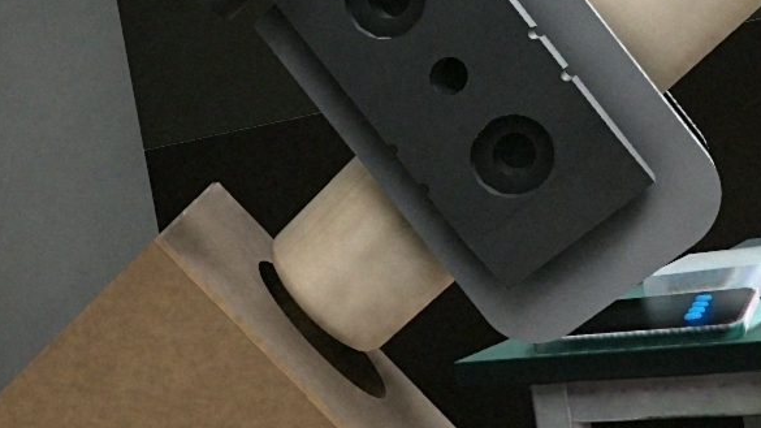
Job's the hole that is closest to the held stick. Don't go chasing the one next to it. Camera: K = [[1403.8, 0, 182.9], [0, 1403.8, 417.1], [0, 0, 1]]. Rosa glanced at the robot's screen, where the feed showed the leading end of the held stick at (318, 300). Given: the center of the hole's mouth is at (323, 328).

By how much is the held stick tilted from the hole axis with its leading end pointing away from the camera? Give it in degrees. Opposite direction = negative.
6

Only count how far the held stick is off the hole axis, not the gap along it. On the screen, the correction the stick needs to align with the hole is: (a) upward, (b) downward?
(b) downward
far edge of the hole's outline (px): (335, 316)
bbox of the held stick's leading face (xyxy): [263, 244, 372, 357]
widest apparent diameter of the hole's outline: 184 px
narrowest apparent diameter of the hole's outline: 37 px
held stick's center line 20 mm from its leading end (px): (468, 158)
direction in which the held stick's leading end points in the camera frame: [-0.66, 0.63, 0.40]
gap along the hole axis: 2 mm
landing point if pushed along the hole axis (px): (304, 314)
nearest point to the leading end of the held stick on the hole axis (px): (337, 315)
